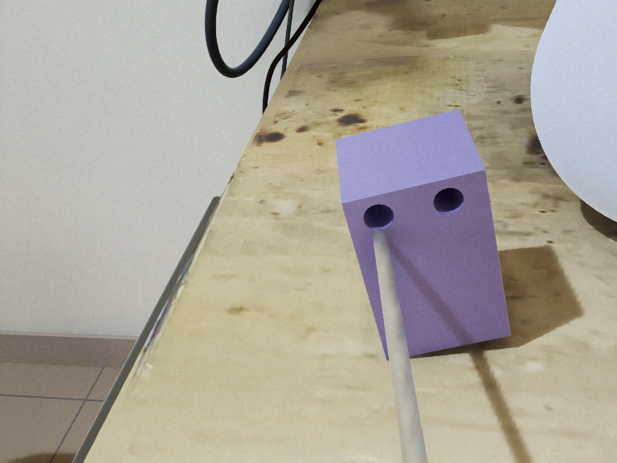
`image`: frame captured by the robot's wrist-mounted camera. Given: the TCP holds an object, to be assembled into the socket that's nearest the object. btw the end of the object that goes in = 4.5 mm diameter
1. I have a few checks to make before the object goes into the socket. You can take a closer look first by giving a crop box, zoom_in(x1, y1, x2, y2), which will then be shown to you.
zoom_in(320, 190, 440, 310)
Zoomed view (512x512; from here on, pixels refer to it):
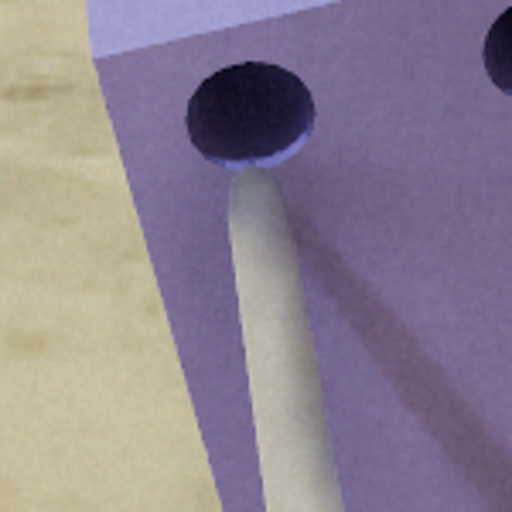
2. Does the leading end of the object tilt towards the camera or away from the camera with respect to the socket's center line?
away
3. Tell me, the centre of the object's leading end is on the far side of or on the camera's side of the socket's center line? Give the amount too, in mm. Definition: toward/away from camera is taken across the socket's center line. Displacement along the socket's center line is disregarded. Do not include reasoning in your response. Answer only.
far side, 4.6 mm
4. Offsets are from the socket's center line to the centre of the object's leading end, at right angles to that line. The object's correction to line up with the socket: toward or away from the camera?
Toward
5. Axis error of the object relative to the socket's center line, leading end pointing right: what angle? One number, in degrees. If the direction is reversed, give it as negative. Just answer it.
0
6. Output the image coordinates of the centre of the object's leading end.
[251, 171]
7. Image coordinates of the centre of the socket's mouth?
[250, 117]
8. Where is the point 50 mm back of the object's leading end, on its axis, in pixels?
[299, 476]
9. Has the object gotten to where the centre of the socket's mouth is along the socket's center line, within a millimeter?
yes
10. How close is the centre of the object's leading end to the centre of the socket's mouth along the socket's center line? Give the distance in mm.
0.3 mm
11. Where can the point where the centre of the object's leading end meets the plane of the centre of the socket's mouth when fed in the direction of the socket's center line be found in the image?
[251, 169]
